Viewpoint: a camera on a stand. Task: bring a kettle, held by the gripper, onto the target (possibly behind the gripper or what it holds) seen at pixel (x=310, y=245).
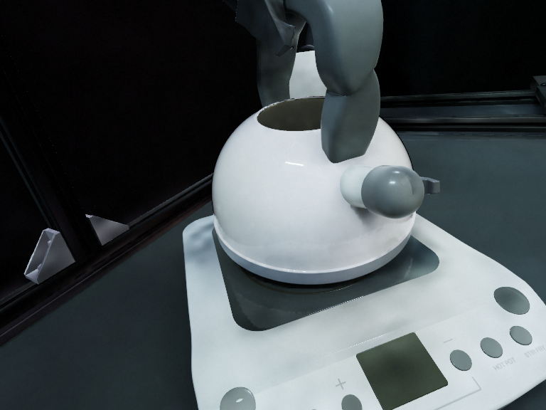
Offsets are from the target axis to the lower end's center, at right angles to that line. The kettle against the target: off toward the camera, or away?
away
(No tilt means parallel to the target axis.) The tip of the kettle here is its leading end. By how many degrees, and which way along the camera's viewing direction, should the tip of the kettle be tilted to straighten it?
7° toward the camera
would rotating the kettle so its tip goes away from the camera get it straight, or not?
no
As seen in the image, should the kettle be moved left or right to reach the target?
Left
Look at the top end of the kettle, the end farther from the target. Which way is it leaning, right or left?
Right
